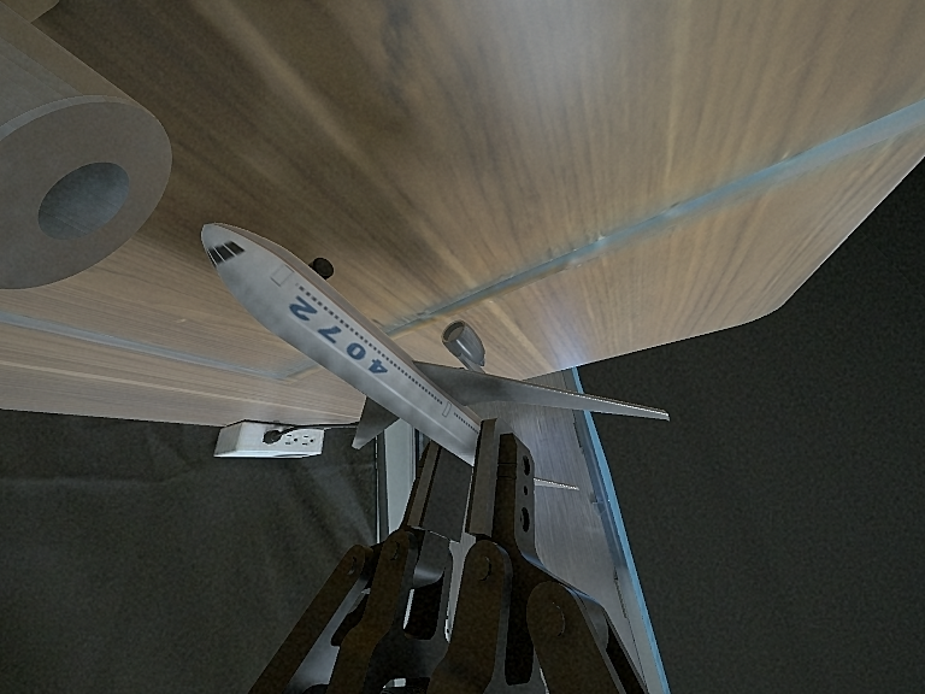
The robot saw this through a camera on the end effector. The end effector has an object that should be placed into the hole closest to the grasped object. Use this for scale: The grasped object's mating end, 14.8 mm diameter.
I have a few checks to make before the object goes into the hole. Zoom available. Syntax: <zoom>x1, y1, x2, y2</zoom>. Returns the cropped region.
<zoom>0, 40, 570, 610</zoom>
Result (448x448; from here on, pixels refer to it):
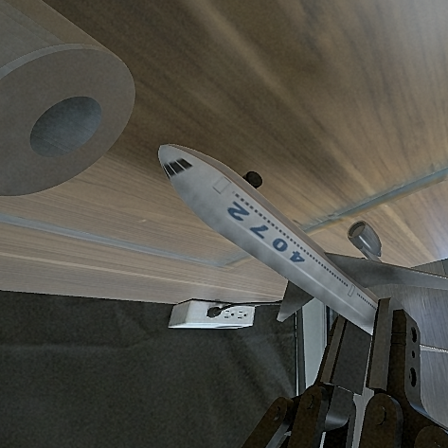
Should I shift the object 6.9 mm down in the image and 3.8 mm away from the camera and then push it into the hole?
Not yet. Swing the object's tail end 9.3° up in the image and 7.1° toward the camera, pivoting on its leading end. Then make that move, and slide it straight in.
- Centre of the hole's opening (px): (69, 127)
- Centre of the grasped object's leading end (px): (160, 145)
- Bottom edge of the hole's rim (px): (42, 156)
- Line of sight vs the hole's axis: 66.0°
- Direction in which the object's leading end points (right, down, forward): [-0.54, -0.62, -0.57]
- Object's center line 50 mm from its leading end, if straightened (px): (323, 247)
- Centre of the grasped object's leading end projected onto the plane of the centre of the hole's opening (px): (82, 96)
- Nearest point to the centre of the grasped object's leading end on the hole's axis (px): (146, 170)
